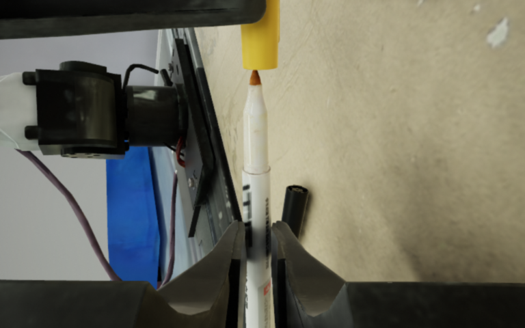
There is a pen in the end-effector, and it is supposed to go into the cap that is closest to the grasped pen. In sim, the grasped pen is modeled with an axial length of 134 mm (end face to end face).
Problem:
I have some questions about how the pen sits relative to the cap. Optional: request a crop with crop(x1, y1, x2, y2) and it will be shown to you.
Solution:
crop(200, 50, 310, 160)
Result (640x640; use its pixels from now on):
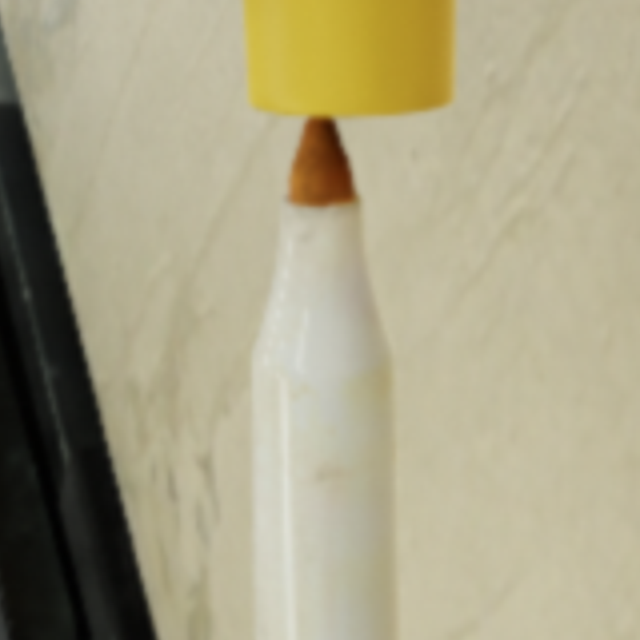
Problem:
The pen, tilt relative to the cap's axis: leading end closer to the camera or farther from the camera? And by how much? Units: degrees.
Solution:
4° closer
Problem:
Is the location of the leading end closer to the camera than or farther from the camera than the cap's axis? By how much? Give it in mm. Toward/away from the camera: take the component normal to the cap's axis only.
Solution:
0.7 mm closer
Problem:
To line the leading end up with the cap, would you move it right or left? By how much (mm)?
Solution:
1.6 mm right
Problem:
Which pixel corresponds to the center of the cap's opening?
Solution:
(351, 102)
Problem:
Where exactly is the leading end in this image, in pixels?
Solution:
(320, 112)
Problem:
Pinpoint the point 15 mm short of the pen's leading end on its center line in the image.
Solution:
(324, 385)
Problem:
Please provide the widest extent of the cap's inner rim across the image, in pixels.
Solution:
177
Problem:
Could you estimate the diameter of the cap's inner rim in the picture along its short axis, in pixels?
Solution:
25
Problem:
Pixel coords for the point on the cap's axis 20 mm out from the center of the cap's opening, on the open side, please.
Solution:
(360, 466)
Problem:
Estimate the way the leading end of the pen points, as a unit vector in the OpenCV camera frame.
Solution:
[-0.01, -0.90, -0.43]
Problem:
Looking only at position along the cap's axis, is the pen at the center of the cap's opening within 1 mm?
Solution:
Yes
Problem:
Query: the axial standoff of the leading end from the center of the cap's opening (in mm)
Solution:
0.4
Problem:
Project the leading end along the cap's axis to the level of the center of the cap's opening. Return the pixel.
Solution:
(320, 104)
